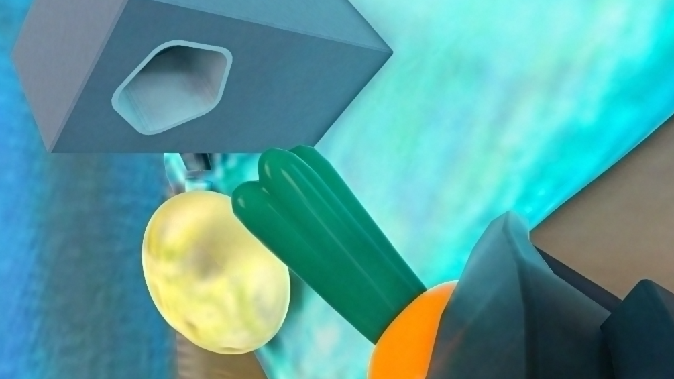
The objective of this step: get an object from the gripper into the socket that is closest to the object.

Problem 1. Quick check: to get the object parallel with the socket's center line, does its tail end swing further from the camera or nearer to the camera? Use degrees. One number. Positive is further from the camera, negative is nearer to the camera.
2
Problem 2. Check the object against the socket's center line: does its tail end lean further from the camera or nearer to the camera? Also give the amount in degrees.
Nearer, 2 deg
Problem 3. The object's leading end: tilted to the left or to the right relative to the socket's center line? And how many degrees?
Left, 12 deg
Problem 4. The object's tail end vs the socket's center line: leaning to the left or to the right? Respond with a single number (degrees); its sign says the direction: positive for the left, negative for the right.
-12
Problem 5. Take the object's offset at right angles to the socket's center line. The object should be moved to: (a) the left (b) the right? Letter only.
a
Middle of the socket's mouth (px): (175, 88)
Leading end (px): (264, 174)
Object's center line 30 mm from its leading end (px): (399, 311)
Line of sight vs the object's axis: 62 deg
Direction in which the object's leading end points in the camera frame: [-0.63, -0.60, 0.49]
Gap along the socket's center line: 2.37 cm
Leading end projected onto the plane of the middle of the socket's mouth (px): (203, 76)
